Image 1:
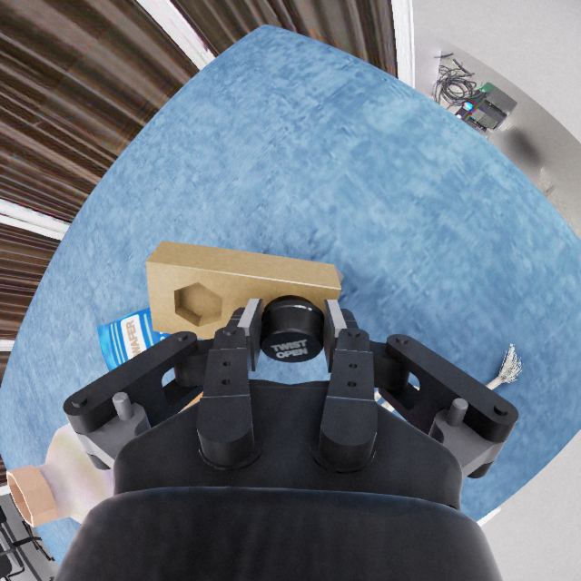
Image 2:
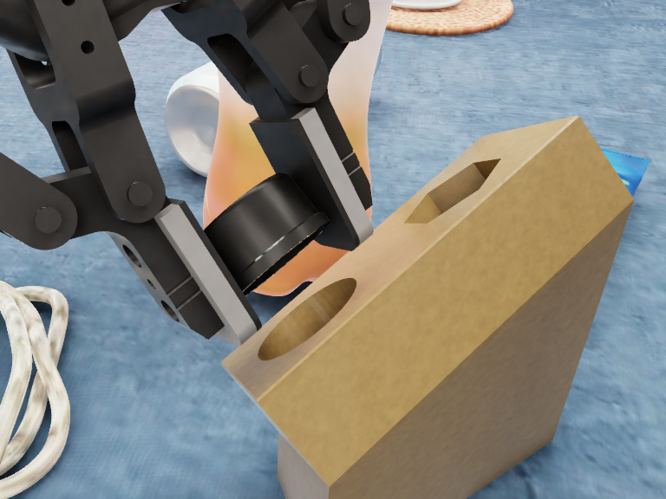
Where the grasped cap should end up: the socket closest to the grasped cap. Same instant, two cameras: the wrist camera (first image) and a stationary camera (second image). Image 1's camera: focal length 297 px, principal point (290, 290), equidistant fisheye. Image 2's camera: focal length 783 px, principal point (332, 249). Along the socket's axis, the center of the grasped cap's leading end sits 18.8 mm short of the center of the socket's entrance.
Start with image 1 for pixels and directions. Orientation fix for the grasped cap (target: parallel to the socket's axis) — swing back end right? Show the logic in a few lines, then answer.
Leading end at (293, 320)
10 mm back along its center line: (292, 336)
If it were straight, that would be at (293, 333)
The difference has a component of 1.5 px left
At about 2.03 px/mm, that's 1.5 / 2.03 = 0.7 mm
Its back end leans asin(0.7 / 10) = 4° that way, so its leading end points right
Final answer: yes
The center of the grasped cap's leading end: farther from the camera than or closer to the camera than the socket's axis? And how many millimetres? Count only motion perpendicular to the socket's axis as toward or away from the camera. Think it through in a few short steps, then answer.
Image 1: leading end at (293, 320), socket at (290, 318)
Image 2: leading end at (280, 263), socket at (306, 317)
Let g be the gap along the axis, d the offset away from image 1's camera, and s the offset to the right in image 1
s ≈ 1.6 mm
In image 1 it looks 1.2 mm out along the axis: 0.63 g + 0.78 d - 0.01 s = 1.2
In image 2 it looks 14.6 mm out along the axis: 0.96 g + 0.25 d - 0.09 s = 14.6
Solving: g = 18.9 mm, d = -13.7 mm
Final answer: 13.7 mm closer
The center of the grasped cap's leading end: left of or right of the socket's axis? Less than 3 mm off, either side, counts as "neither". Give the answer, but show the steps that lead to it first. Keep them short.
Leading end at (293, 320), socket at (290, 318)
Gap along the axis ≈ 18.8 mm
Pushed straight in, it lands at (291, 299)
Its miss has a component of 2.8 px right
Scale that way ≈ 1.72 px/mm
Offset = 2.8 / 1.72 = 1.6 mm
Final answer: neither
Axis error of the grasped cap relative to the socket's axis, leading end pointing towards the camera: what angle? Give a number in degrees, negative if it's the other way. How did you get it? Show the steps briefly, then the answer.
If it were straight, the grasped cap would be seen about 40° from end-on
It's seen about 54° from end-on
Its back end leans 54 - 40 = 14° farther from the camera, so its leading end points closer to the camera
Final answer: 14
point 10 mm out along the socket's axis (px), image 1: (290, 329)
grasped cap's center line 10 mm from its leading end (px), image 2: (254, 233)
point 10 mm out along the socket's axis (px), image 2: (284, 289)
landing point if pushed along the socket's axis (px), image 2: (325, 320)
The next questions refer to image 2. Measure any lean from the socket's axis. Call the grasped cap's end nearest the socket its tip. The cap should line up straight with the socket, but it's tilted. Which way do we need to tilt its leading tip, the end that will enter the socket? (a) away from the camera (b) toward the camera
a
